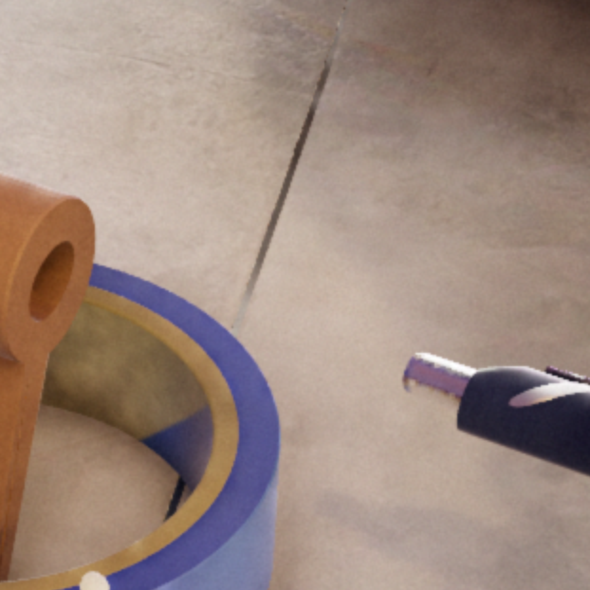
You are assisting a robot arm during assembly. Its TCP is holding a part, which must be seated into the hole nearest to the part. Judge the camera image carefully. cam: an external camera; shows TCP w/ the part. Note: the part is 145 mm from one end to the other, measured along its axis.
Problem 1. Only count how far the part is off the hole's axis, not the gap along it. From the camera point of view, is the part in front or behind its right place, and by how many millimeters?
Behind, 3 mm
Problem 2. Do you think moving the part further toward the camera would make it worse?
No
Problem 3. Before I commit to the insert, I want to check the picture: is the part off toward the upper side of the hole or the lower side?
It's off toward the upper side in the picture.
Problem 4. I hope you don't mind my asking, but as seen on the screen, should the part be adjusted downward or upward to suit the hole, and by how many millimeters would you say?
Downward, 5 mm
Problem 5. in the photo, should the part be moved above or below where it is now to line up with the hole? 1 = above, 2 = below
2
